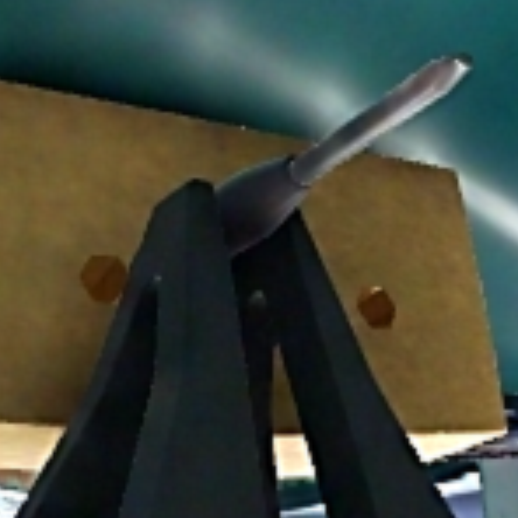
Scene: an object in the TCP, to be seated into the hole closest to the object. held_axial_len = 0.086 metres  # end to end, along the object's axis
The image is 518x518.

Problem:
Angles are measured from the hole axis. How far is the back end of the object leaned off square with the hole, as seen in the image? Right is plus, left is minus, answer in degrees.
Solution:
2°

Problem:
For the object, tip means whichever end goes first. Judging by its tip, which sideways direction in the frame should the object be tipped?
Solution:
Right

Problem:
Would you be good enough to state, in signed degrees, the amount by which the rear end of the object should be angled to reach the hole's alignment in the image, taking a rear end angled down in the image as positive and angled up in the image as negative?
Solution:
-7°

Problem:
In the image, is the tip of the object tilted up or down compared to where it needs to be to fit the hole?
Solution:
up

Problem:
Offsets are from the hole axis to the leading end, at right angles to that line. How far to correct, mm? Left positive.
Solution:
6.0 mm

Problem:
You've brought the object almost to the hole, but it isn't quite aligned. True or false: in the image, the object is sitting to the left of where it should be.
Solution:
False
